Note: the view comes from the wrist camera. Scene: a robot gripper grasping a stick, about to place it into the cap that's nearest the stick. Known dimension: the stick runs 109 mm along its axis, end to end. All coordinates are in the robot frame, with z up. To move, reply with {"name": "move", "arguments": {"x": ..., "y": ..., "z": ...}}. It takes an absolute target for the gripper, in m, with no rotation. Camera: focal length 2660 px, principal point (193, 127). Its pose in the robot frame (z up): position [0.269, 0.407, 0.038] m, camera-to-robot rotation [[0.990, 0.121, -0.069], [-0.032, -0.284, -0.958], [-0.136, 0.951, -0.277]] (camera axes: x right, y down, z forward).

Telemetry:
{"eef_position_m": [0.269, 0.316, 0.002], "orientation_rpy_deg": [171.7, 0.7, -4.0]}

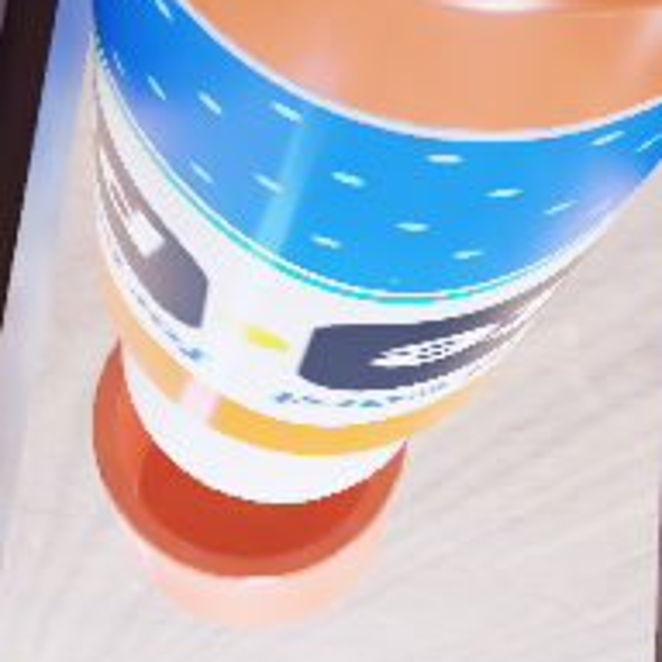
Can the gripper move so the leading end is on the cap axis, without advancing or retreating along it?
{"name": "move", "arguments": {"x": 0.267, "y": 0.316, "z": 0.001}}
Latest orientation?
[171.7, 0.7, -4.0]
